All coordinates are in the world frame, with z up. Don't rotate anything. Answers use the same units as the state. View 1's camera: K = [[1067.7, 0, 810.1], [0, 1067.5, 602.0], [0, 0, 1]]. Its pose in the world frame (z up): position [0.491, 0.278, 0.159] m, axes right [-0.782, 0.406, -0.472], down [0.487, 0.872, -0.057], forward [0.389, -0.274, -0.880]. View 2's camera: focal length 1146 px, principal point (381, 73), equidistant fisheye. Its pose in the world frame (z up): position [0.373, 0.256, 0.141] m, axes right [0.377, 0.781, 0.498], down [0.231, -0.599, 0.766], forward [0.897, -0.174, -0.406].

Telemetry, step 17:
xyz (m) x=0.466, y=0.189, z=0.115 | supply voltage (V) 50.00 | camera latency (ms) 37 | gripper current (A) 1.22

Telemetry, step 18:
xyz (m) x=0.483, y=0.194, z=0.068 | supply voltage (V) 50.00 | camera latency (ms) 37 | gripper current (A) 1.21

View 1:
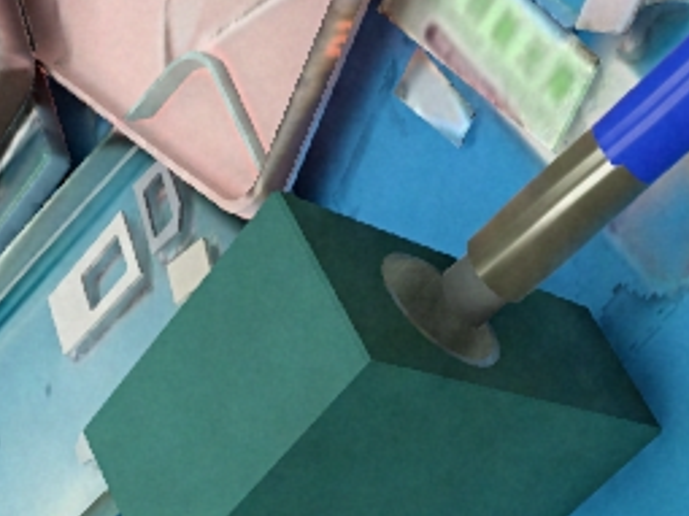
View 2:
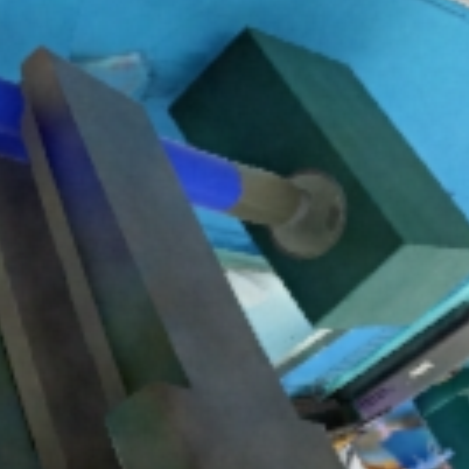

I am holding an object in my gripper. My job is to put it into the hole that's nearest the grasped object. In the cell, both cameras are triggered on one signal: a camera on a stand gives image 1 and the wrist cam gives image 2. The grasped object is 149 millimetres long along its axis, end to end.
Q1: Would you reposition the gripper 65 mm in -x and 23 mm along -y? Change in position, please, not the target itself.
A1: x=-0.065, y=-0.023, z=0.000

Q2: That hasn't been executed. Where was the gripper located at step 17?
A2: x=0.466, y=0.189, z=0.115

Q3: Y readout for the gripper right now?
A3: 0.194

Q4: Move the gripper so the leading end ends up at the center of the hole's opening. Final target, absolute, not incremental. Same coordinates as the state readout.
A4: x=0.485, y=0.195, z=0.070
